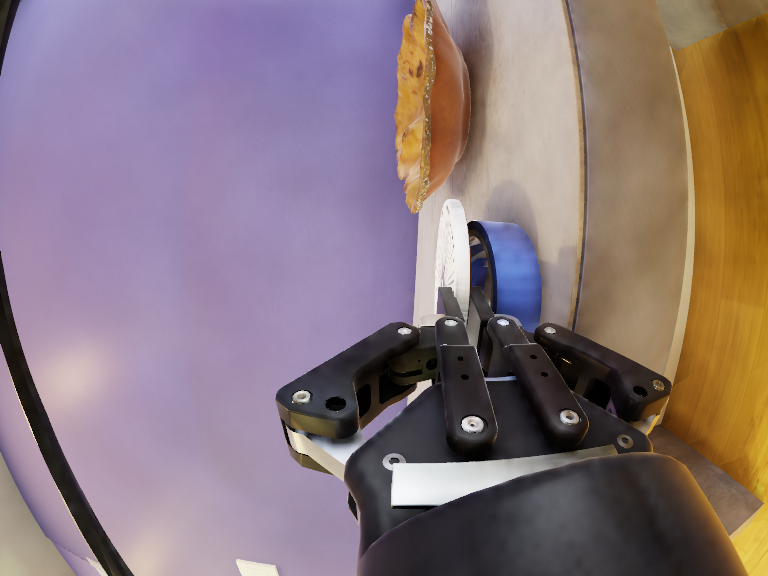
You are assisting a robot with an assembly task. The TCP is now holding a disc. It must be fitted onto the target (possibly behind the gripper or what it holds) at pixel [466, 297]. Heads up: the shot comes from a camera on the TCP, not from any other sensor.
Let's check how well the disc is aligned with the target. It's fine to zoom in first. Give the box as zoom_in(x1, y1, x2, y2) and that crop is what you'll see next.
zoom_in(290, 110, 640, 460)
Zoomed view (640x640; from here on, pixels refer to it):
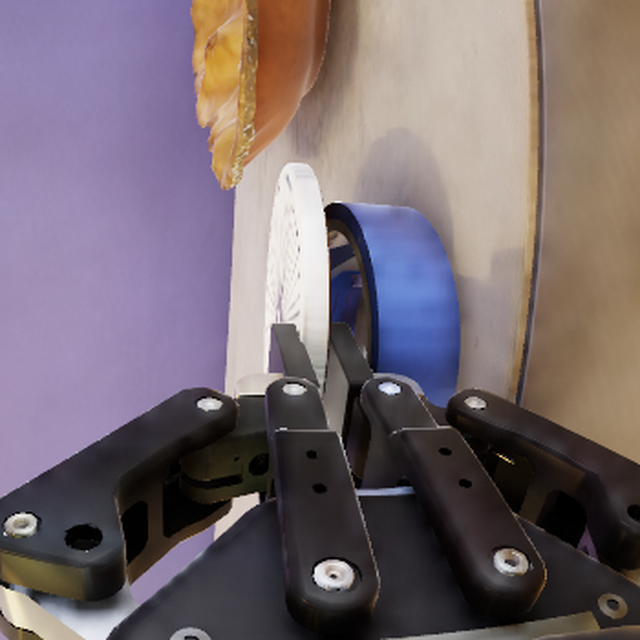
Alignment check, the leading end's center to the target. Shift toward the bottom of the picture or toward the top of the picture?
Down
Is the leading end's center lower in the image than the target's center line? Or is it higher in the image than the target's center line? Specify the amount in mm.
Higher, 8.1 mm
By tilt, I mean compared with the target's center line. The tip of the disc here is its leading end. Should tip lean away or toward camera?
away
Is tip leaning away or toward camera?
toward
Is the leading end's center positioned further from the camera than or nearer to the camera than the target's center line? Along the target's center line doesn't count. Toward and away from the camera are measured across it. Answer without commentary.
Further
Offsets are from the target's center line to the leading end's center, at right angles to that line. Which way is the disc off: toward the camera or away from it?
Away from the camera, 3.9 mm.
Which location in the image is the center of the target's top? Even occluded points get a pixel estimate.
(322, 343)
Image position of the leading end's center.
(301, 318)
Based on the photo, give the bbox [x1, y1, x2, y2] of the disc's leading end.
[282, 164, 333, 473]
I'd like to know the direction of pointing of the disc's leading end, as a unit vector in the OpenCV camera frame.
[1.00, 0.03, -0.06]
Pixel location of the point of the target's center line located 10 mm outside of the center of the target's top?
(294, 342)
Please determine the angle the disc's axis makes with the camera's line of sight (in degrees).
81°
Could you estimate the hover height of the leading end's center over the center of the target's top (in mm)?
6.6 mm
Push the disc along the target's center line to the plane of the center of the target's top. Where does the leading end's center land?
(320, 319)
